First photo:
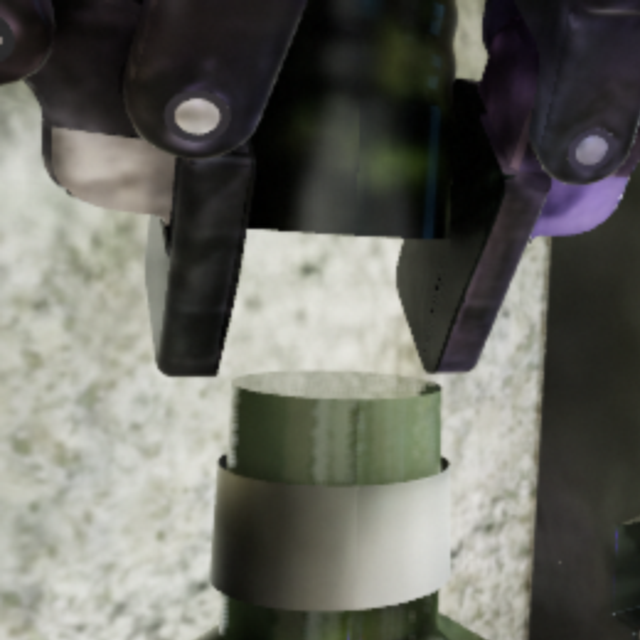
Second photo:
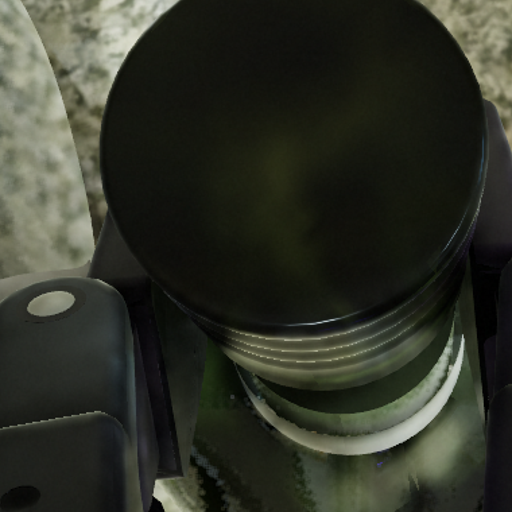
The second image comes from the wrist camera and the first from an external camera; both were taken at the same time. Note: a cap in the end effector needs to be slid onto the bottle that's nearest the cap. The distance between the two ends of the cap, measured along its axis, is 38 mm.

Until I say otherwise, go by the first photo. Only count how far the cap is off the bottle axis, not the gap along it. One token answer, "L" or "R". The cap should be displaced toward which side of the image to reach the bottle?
R
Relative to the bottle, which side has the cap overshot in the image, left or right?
Left
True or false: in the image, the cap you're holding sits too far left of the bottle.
True
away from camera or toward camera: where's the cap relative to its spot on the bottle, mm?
away from camera, 1.5 mm
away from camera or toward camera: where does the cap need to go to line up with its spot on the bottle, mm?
toward camera, 1.5 mm
